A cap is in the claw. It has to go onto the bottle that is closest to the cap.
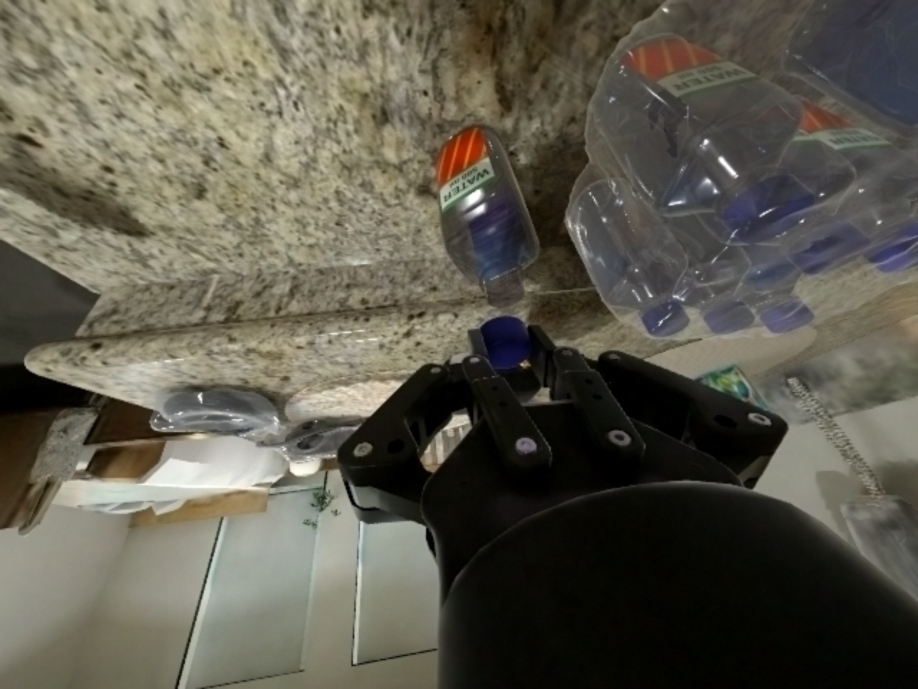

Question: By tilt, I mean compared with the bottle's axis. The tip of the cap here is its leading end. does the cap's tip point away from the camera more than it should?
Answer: yes
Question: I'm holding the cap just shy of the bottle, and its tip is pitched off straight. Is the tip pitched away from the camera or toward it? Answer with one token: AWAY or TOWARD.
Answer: AWAY
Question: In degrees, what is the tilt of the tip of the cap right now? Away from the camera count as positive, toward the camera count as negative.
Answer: +10°
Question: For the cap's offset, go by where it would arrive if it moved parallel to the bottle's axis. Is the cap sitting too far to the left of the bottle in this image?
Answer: Yes
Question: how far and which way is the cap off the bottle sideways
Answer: 8.1 mm left
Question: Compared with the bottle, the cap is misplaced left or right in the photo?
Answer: Left
